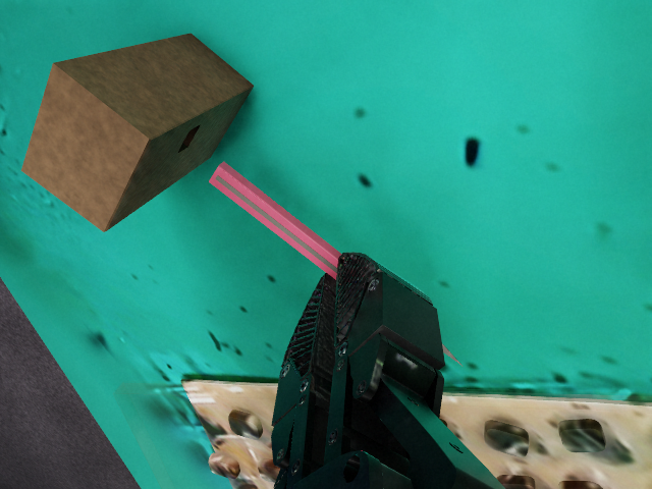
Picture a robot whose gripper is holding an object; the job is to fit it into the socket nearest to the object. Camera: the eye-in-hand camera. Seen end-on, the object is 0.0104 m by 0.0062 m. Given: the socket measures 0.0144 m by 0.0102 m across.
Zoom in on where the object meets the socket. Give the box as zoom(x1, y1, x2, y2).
zoom(130, 80, 290, 240)
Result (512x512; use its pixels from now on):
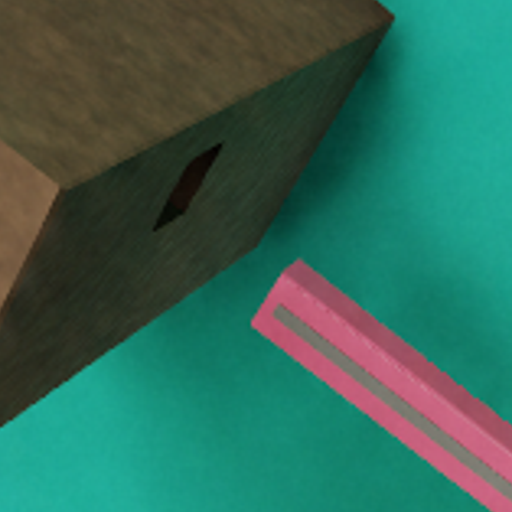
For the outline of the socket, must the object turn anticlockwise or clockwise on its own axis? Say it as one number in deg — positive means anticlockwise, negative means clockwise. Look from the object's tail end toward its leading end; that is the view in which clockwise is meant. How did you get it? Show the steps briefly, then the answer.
Across its leading end, its midline runs from (257, 317) to (290, 265)
Matched to the socket, that would run from (257, 317) to (289, 266)
So it's rolled about 2° clockwise
So: 2
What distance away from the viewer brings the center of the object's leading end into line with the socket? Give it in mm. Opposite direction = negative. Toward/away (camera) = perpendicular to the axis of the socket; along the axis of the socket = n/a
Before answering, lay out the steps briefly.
Leading end at (273, 292), socket at (186, 188)
Gap along the axis ≈ 19.1 mm
Pushed straight in, it lands at (164, 205)
Its miss has a component of 6.5 px toward the viewer
Scale that way ≈ 1.82 px/mm
Offset = 6.5 / 1.82 = 3.6 mm
So: 3.6
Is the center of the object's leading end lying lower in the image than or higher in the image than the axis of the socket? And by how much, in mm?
3.9 mm lower
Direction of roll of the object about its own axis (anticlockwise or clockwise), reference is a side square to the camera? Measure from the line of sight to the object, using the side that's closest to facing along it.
anticlockwise
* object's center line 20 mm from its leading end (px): (386, 379)
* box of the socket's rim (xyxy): [147, 140, 225, 235]
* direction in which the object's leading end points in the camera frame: [-0.78, -0.61, -0.12]
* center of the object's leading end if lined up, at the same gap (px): (293, 273)
